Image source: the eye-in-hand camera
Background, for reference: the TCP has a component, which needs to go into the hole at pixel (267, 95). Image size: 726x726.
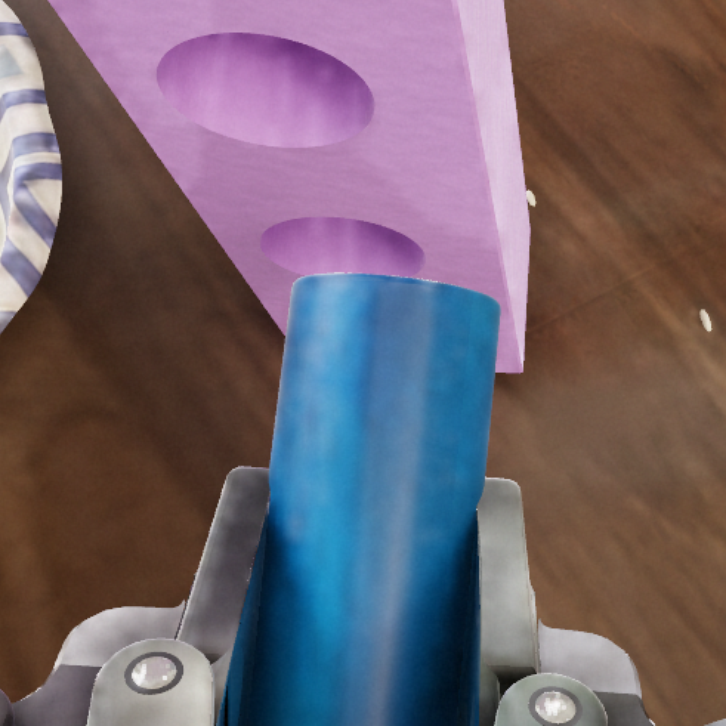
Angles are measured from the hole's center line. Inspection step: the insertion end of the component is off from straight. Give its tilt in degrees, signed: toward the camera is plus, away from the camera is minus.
12.8°
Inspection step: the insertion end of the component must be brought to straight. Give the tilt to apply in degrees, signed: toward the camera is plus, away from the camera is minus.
-12.8°
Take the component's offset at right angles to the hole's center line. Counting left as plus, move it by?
21.6 mm
